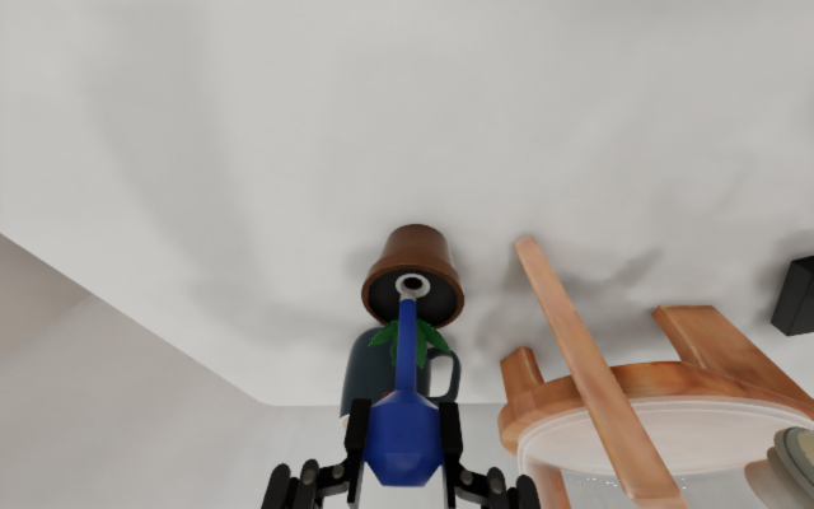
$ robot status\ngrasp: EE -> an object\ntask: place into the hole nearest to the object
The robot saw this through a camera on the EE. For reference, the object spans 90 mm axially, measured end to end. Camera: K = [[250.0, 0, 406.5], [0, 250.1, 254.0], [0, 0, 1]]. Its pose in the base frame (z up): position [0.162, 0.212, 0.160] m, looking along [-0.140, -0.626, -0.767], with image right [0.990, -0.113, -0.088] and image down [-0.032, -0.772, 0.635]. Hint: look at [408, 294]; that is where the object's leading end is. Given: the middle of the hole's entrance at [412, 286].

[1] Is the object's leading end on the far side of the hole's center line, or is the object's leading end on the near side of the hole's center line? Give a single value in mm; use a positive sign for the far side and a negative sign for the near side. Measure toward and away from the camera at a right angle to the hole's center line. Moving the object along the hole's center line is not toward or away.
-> 5
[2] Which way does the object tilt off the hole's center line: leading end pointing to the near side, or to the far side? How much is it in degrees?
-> near side, 5°
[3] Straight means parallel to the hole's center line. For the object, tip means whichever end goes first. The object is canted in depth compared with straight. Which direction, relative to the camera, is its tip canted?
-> Toward the camera
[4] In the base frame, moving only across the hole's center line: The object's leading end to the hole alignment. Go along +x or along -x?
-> +x
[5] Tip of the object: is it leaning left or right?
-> Left.
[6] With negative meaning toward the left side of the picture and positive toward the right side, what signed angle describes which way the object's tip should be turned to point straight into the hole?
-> +4°
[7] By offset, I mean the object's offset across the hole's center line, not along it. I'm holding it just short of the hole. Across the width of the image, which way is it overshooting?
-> To the left.
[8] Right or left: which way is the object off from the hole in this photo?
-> It's off to the left.
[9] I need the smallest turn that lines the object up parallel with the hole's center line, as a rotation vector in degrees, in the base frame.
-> [-5, -3, 0]
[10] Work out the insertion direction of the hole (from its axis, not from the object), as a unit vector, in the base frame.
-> [0.00, 0.00, -1.00]
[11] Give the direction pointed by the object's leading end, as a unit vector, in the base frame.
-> [-0.05, 0.09, -0.99]
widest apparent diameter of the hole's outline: 24 px
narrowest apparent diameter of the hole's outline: 16 px
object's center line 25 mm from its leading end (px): [407, 330]
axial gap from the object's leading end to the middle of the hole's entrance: 3 mm
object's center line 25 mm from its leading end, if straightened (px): [404, 328]
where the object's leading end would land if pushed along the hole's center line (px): [408, 291]
